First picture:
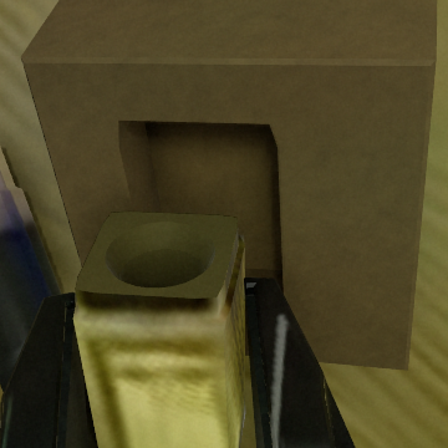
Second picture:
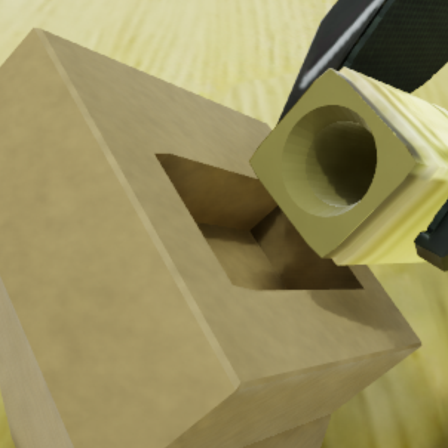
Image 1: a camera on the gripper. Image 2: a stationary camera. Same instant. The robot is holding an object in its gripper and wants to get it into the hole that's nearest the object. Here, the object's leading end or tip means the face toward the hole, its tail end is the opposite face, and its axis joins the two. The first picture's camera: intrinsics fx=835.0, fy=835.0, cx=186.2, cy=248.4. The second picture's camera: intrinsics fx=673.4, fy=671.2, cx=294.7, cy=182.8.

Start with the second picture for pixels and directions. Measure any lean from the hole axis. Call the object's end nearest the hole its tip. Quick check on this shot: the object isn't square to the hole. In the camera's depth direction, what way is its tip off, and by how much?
Away from the camera, 5°

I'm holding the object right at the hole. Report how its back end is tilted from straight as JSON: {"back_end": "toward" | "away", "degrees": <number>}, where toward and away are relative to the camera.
{"back_end": "toward", "degrees": 5}
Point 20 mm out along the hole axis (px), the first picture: [180, 321]
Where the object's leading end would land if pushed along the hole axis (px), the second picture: [313, 249]
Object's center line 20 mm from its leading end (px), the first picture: [160, 401]
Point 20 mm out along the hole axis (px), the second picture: [364, 146]
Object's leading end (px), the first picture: [182, 311]
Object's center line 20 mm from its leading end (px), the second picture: [432, 130]
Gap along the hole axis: 9 mm
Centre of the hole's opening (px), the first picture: [208, 230]

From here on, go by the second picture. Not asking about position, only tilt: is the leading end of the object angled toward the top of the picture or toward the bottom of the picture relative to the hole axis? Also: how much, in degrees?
Down, 6 deg

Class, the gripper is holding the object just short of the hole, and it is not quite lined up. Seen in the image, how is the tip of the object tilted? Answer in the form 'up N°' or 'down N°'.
down 6°
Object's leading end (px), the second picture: [350, 217]
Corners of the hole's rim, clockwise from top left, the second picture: [151, 148], [294, 188], [365, 289], [235, 290]
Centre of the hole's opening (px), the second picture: [271, 228]

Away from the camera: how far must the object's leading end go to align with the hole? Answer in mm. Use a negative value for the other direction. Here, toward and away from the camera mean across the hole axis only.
-8

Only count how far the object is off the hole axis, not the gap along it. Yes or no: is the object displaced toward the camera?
No

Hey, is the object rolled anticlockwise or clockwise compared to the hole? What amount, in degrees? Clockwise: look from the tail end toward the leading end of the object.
Clockwise, 2 deg

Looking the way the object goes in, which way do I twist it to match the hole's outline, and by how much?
Counterclockwise, 2°
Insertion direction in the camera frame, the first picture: [0.22, -0.68, 0.70]
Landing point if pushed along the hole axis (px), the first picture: [194, 274]
